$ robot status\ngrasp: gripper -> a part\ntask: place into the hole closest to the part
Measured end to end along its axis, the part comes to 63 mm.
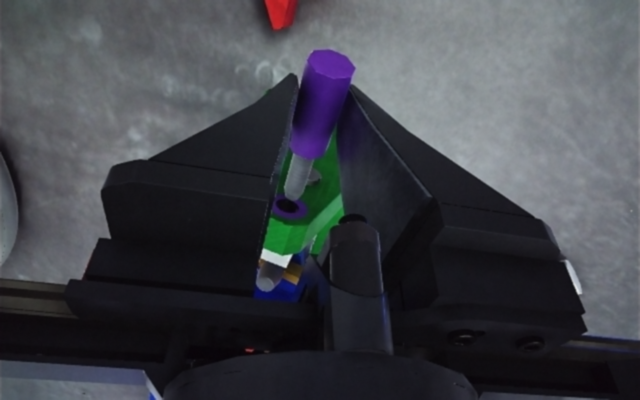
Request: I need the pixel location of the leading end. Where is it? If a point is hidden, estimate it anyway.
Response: (292, 195)
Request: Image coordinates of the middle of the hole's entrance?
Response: (287, 206)
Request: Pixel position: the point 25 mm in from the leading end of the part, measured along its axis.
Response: (304, 152)
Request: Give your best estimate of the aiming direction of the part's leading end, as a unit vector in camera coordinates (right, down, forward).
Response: [-0.24, 0.61, 0.76]
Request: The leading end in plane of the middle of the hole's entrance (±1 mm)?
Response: no
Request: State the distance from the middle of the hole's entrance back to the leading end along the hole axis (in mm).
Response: 8.0
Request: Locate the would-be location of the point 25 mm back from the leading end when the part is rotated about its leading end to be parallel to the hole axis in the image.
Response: (307, 140)
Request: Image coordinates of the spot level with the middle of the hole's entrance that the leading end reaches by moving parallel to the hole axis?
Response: (287, 211)
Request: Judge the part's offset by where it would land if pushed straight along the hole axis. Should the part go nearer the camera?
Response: No
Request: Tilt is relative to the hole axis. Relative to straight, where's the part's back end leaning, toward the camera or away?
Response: It's leaning toward the camera.
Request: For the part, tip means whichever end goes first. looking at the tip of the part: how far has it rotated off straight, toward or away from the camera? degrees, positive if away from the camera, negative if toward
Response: +20°
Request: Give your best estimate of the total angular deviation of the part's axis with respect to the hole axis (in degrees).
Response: 20
